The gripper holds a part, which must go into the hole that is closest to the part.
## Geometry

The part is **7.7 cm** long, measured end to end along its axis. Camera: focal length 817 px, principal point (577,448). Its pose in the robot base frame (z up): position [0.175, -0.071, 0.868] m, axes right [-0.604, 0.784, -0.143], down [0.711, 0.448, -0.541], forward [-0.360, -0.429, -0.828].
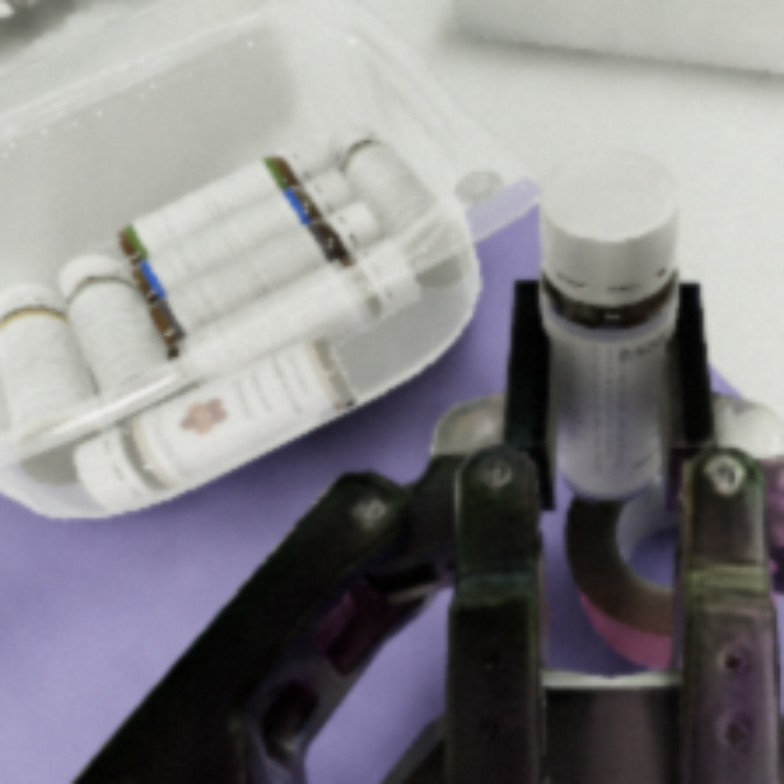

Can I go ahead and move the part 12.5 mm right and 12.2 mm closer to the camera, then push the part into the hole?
Not yet. Swing the part's top 6° left, pivoting on its bottom. Then make that move, and guide it straight in.
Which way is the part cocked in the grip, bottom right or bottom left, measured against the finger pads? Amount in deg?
0°
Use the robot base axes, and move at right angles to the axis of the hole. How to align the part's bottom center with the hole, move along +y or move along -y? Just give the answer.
+y
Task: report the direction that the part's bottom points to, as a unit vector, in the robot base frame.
[0.07, -0.09, -0.99]
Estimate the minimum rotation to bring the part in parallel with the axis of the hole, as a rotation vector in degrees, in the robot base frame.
[5, 4, 0]
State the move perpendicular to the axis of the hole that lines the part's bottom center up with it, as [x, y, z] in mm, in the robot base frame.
[0.4, 17.5, 0.0]
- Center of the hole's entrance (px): (674,530)
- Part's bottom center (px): (608,463)
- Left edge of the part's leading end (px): (557,468)
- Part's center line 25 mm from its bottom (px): (608,398)
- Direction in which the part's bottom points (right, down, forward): [0.03, 0.54, 0.84]
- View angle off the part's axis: 32°
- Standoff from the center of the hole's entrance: 13.5 mm
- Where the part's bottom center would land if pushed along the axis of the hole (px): (614,493)
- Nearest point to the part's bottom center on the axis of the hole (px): (671,501)
